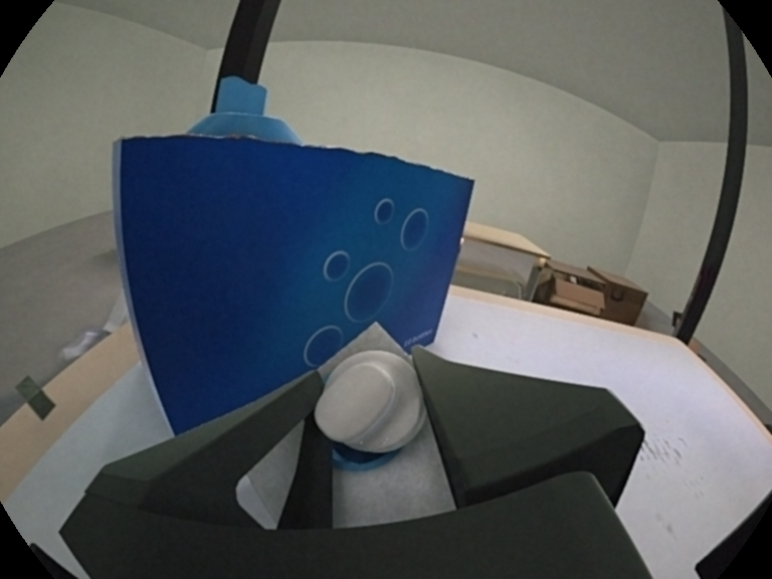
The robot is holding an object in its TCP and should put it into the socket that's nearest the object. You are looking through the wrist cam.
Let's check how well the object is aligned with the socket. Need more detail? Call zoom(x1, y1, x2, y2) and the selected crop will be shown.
zoom(240, 240, 480, 480)
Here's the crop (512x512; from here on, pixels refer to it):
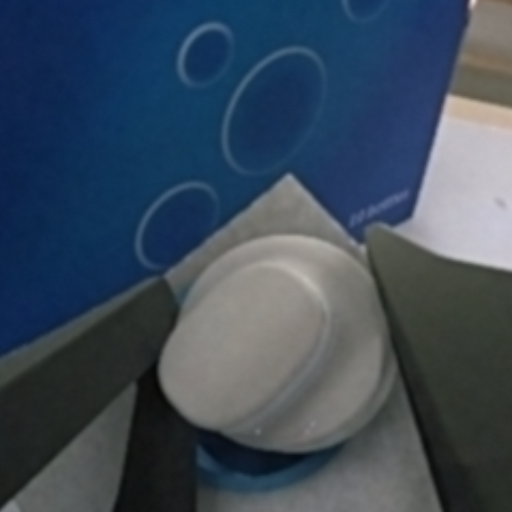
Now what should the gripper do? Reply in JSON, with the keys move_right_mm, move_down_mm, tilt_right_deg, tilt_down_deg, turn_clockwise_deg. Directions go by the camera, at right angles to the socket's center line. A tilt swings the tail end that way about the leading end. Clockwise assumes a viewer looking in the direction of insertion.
{"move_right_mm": -9.1, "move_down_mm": 3.4, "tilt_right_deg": 0, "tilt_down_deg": -2, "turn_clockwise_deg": 0}
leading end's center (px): [297, 353]
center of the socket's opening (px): [246, 374]
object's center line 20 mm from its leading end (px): [266, 329]
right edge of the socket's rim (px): [350, 371]
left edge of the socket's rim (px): [150, 373]
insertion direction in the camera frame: [0.19, 0.54, 0.82]
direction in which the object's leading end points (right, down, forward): [0.19, 0.52, 0.83]
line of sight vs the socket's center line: 19 degrees
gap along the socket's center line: 0.12 cm
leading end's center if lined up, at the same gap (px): [244, 373]
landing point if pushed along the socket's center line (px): [298, 354]
